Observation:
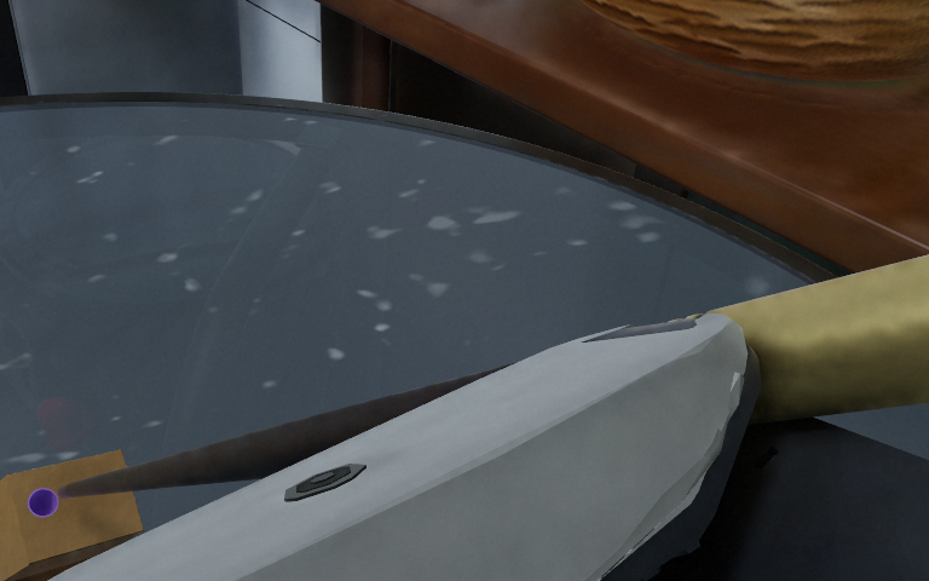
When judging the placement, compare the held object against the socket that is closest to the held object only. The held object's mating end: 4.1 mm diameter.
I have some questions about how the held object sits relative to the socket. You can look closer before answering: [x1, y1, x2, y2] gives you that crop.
[0, 430, 130, 560]
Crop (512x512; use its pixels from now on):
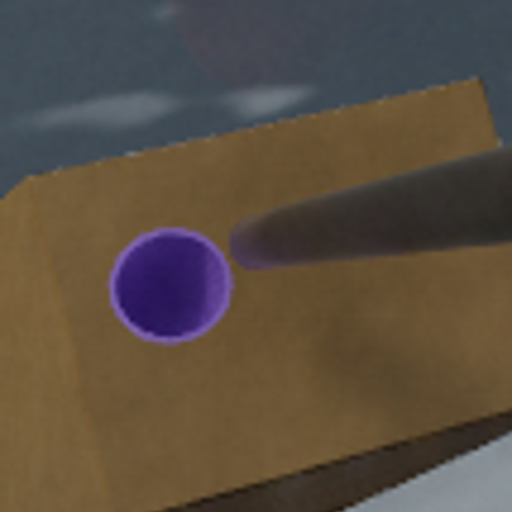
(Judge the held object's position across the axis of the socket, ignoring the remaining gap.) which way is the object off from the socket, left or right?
right
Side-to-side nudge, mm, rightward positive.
-2.6 mm
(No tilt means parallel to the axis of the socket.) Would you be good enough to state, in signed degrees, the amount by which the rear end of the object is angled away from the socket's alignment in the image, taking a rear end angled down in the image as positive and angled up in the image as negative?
+12°
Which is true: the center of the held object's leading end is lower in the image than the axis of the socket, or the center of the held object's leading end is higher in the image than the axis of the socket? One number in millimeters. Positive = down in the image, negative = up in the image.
-1.6
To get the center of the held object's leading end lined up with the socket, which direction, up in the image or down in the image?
Down
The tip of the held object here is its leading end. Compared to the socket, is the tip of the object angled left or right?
Right.
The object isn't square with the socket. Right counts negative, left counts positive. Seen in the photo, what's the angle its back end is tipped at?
2°
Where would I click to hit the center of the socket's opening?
(171, 285)
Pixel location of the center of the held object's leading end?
(255, 241)
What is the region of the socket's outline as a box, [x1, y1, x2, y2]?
[116, 234, 225, 336]
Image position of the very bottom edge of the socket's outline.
(158, 336)
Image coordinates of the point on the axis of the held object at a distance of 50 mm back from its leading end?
(488, 198)
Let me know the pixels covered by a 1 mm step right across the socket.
16.2
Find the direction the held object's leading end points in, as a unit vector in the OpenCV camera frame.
[-0.59, 0.22, 0.78]
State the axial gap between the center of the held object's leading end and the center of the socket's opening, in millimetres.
7.0 mm
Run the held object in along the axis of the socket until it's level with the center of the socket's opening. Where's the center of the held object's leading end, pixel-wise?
(218, 268)
